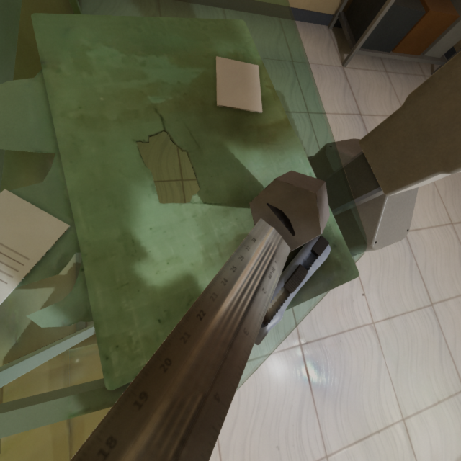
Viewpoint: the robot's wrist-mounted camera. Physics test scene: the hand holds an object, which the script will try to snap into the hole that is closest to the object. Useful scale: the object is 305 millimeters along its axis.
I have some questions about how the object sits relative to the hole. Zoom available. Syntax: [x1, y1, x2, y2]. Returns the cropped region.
[120, 140, 340, 360]
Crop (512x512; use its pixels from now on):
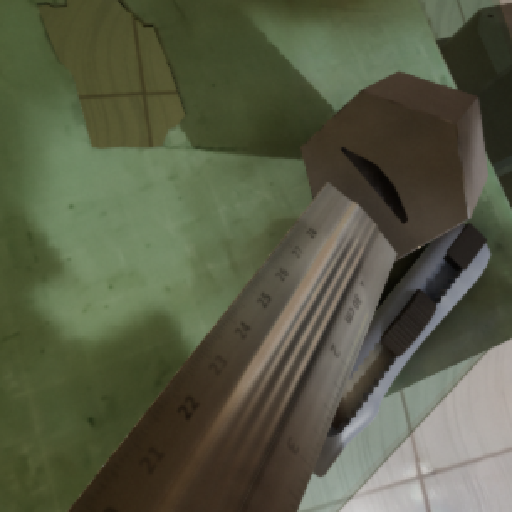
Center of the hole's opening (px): (378, 180)
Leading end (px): (364, 217)
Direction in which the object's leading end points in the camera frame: [0.44, -0.46, 0.77]
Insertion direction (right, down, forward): [0.52, -0.38, 0.77]
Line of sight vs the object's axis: 32°
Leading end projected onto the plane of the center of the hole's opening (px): (390, 187)
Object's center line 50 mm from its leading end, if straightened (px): (289, 301)
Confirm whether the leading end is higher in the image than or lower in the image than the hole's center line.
Lower
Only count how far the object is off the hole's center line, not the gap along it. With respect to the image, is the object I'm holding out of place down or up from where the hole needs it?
down
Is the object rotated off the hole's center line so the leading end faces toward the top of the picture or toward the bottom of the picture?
Up
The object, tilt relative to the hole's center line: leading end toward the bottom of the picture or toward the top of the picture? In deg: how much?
Up, 4°
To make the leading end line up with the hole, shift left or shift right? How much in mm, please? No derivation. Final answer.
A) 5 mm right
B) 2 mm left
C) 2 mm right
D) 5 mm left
D
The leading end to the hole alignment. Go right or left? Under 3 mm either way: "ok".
Left
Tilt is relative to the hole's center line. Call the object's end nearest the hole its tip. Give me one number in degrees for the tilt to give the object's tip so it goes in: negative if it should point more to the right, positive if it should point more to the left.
-5°
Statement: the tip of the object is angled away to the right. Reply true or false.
false
